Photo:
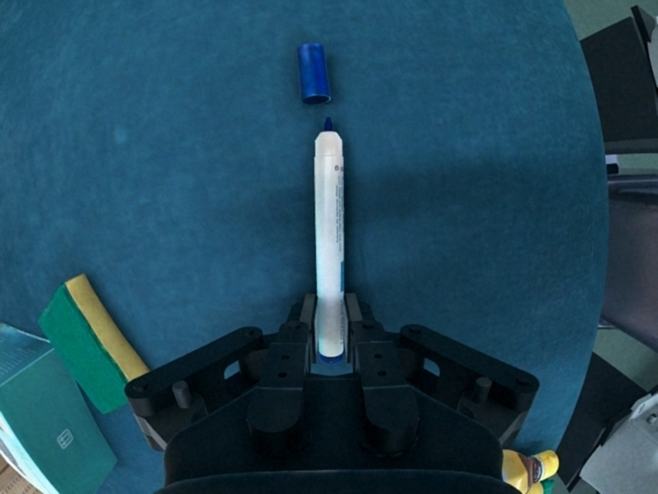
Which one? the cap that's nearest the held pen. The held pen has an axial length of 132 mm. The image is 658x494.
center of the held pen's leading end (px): (328, 117)
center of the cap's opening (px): (315, 100)
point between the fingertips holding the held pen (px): (330, 315)
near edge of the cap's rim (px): (315, 95)
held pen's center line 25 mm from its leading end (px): (329, 166)
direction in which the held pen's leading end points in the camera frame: [-0.01, -0.98, -0.21]
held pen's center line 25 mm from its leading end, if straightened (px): (333, 166)
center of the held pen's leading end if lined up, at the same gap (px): (317, 118)
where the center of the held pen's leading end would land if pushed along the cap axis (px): (326, 98)
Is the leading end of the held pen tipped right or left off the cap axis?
right
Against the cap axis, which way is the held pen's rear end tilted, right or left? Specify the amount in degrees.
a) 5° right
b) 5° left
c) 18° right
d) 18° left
b
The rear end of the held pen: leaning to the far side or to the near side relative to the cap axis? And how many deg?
1° to the far side
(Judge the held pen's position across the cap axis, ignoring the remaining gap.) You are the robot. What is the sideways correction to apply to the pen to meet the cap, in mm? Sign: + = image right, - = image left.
-5.2 mm
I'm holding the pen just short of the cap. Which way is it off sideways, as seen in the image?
Right.
